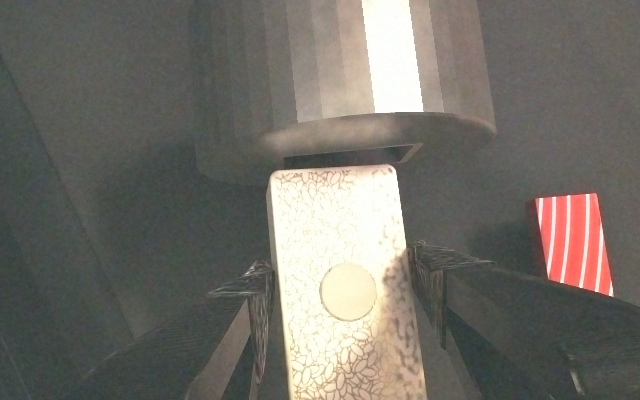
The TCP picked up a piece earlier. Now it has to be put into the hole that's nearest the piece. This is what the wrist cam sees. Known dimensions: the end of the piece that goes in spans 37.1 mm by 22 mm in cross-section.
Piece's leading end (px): [327, 176]
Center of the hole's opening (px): [345, 159]
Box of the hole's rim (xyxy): [282, 144, 414, 172]
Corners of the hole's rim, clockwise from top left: [282, 157], [414, 144], [399, 162], [284, 172]
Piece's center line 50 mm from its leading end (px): [346, 345]
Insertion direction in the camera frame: [-0.10, -0.99, 0.13]
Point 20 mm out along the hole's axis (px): [352, 222]
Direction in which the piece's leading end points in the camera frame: [-0.10, -0.97, 0.22]
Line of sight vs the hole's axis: 78.3°
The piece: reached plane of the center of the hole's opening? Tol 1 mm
No
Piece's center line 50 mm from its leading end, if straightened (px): [345, 343]
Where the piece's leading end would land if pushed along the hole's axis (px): [325, 158]
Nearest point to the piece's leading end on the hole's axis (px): [347, 177]
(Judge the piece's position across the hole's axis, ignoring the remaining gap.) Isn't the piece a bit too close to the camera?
Yes
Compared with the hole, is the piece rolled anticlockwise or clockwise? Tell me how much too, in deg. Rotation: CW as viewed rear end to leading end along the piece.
Clockwise, 7.4°
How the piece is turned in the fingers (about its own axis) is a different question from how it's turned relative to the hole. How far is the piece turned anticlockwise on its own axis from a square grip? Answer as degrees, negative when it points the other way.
-9.3
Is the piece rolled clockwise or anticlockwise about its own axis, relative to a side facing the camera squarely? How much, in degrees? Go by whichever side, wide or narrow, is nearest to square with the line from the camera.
Clockwise, 11.5°
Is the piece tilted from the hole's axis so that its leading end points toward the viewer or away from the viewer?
Away
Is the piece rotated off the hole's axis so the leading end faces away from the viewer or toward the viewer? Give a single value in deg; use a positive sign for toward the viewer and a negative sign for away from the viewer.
-5.0
